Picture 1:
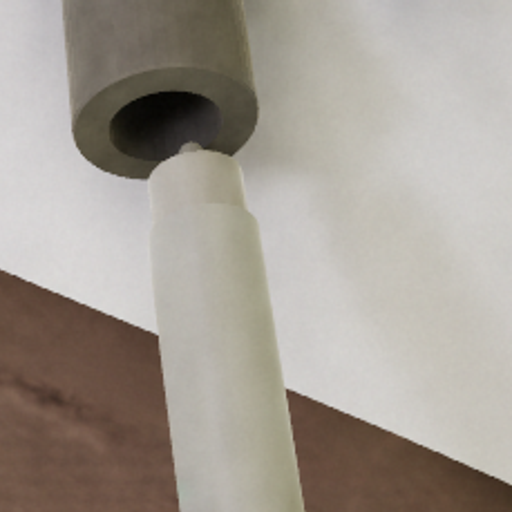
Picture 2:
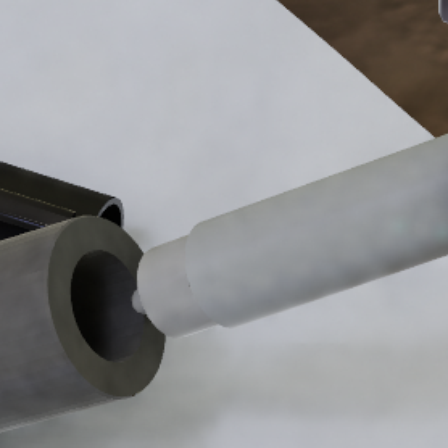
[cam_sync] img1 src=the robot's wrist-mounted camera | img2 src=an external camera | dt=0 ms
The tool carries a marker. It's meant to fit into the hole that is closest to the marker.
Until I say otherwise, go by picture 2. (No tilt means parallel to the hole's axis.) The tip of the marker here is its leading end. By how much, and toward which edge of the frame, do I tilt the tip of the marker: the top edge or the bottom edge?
2° toward the top edge
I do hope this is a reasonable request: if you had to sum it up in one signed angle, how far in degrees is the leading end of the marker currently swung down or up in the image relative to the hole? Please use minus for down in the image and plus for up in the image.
-2°
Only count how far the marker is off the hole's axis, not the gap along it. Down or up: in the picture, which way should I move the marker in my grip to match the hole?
up
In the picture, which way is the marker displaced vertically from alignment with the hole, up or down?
Down
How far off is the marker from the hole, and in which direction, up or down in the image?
1 mm down
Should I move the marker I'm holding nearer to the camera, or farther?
I should move it nearer.
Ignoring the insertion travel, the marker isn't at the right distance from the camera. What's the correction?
Bring it closer to the camera.
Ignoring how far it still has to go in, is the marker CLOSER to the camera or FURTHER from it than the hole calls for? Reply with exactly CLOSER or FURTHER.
FURTHER
